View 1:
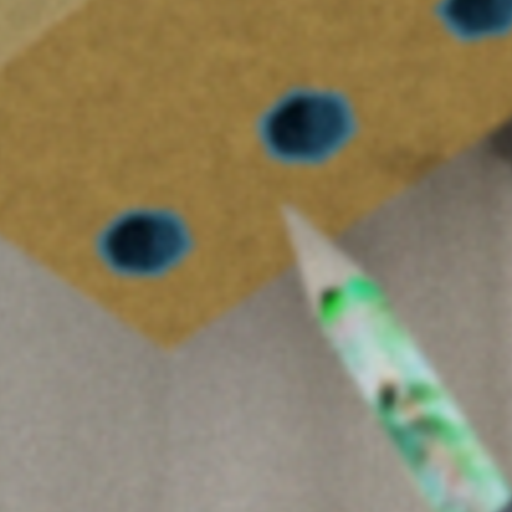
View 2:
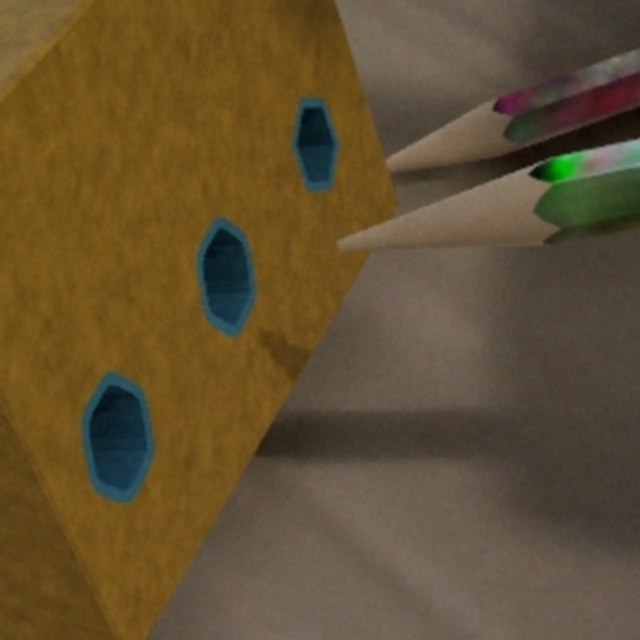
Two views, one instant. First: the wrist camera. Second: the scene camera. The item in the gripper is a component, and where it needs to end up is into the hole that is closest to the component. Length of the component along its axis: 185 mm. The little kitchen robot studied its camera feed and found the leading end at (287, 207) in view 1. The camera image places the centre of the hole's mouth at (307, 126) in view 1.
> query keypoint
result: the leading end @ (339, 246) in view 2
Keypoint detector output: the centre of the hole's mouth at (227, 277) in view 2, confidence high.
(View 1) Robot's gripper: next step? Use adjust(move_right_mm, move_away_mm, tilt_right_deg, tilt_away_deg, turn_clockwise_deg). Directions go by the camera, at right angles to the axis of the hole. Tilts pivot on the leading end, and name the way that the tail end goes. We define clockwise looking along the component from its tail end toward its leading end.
adjust(4.3, 2.4, -12, 6, 0)
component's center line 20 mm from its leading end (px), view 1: (354, 315)
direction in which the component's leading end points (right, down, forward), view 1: [-0.48, -0.56, 0.68]
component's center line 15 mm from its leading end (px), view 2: (503, 212)
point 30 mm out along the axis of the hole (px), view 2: (522, 255)
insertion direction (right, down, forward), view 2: [-0.83, 0.01, 0.56]
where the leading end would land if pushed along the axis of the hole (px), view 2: (202, 257)
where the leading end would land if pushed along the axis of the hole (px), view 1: (266, 120)
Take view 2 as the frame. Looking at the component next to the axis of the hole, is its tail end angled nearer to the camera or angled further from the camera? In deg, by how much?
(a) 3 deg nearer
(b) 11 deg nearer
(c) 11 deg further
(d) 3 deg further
c
